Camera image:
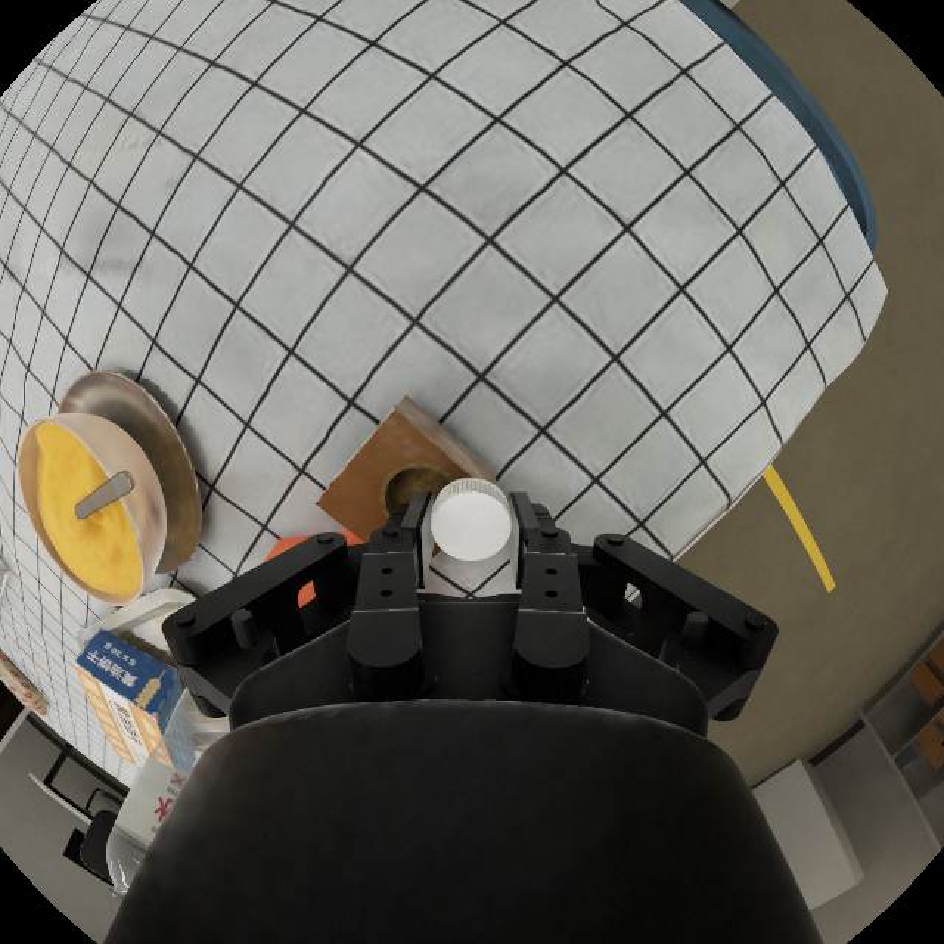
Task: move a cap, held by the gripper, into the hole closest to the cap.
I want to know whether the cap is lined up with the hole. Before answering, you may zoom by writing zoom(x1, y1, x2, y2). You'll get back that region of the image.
zoom(310, 410, 600, 700)
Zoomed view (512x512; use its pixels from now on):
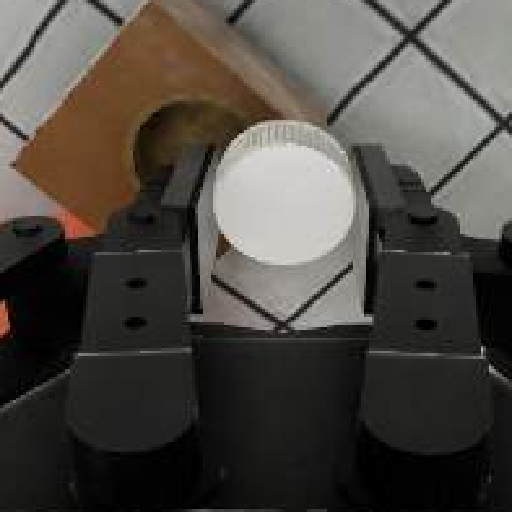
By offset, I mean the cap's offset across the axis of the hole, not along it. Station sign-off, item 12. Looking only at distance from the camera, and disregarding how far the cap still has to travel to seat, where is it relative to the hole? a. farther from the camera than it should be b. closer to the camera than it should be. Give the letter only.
b
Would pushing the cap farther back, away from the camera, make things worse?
No
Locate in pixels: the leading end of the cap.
(284, 180)
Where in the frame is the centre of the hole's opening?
(196, 160)
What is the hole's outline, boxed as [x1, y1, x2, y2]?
[132, 100, 260, 215]
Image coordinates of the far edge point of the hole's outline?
(190, 214)
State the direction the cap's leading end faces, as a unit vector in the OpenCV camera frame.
[0.00, -0.36, 0.93]
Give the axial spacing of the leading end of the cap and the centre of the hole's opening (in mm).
14.8
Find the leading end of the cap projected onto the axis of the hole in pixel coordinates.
(188, 190)
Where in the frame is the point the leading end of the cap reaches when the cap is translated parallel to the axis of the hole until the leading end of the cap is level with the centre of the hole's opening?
(284, 150)
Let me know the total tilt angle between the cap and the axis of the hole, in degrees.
1.9
